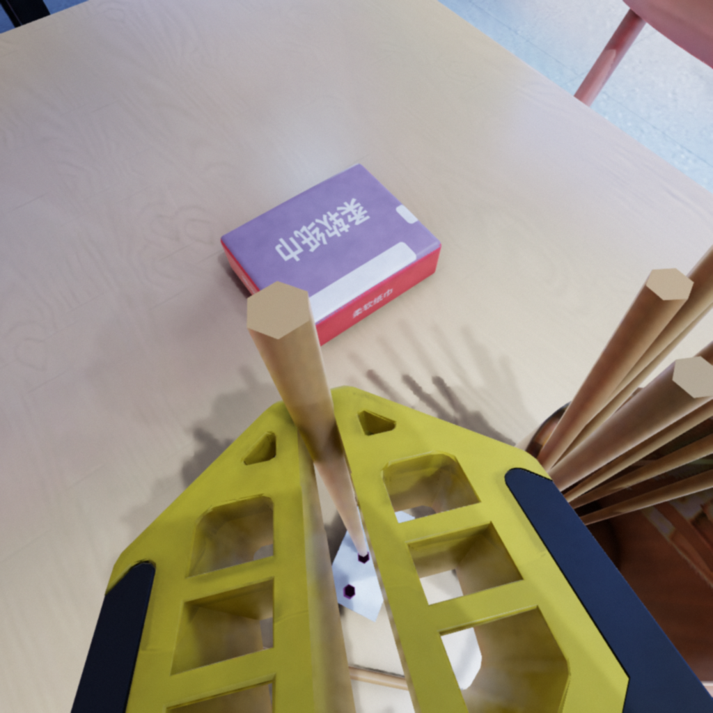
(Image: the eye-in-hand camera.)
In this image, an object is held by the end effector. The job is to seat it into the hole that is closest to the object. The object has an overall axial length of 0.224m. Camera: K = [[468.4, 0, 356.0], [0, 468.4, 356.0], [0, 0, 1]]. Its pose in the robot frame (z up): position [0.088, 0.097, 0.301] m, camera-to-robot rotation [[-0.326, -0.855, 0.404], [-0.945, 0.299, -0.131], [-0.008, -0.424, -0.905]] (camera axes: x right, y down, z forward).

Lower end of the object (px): (363, 552)
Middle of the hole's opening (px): (363, 556)
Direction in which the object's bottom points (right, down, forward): [0.05, 0.48, 0.87]
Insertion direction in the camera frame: [0.01, 0.42, 0.91]
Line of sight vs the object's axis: 7°
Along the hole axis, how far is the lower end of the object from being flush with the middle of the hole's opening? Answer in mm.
Unclear from nearly end-on: about 0 to 10 mm. A look from the side would settle it.
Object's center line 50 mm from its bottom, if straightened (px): (363, 546)
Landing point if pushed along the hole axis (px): (363, 552)
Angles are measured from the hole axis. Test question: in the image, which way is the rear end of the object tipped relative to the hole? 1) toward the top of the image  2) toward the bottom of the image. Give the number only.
1
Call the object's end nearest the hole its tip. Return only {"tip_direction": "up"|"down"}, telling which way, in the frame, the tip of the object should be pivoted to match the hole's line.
{"tip_direction": "up"}
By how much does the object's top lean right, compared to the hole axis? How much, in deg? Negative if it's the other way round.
-3
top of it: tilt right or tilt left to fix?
right
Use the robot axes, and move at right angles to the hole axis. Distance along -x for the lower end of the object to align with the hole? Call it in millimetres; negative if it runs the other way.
+2.1
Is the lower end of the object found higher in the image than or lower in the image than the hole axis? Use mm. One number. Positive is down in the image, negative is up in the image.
-2.1
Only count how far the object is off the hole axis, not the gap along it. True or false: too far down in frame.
False
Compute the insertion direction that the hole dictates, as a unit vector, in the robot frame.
[0.00, 0.00, -1.00]
